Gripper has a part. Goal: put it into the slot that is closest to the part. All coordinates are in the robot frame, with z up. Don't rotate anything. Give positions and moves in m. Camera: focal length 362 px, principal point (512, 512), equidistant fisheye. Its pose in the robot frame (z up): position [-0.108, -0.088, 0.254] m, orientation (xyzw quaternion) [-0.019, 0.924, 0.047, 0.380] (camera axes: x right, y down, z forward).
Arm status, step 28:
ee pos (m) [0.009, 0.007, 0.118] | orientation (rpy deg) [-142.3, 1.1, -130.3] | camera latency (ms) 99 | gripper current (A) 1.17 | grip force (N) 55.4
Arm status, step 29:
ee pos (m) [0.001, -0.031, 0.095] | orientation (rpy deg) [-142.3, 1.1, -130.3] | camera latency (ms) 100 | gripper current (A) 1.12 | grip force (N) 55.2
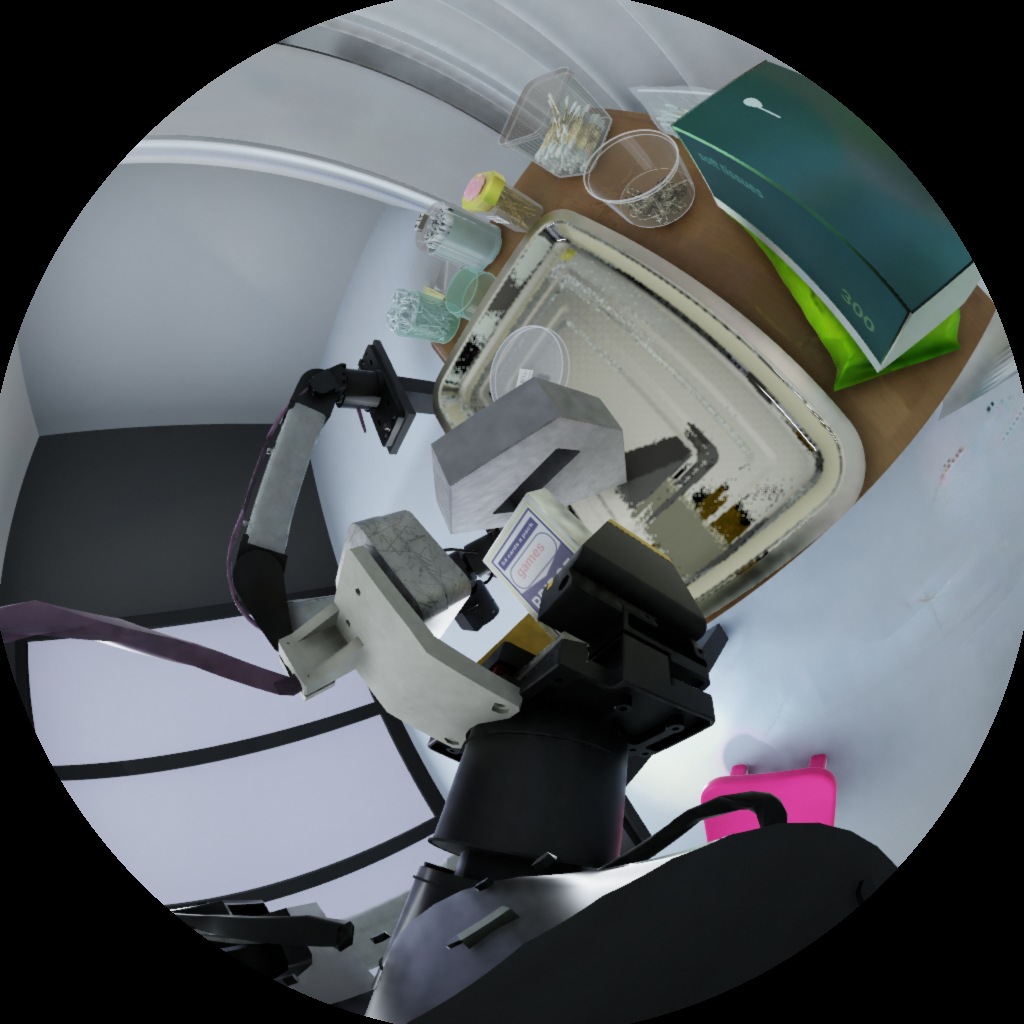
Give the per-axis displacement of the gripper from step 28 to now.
[-0.008, -0.038, -0.023]
